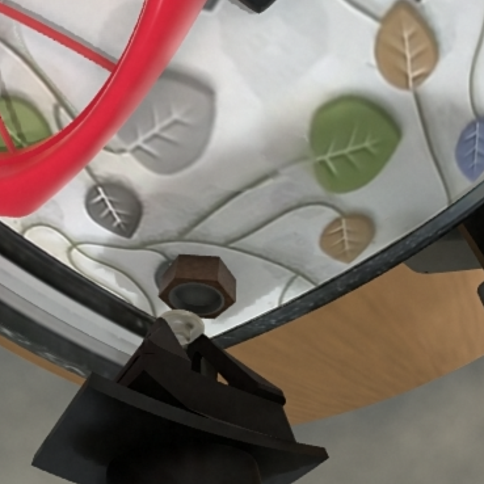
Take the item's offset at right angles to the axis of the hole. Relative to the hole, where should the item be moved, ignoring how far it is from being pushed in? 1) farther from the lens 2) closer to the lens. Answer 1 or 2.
2

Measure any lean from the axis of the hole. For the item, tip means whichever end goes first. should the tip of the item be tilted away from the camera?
no

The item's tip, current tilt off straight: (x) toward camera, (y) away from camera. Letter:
y

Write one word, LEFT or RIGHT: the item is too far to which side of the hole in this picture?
LEFT

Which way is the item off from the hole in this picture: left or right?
left
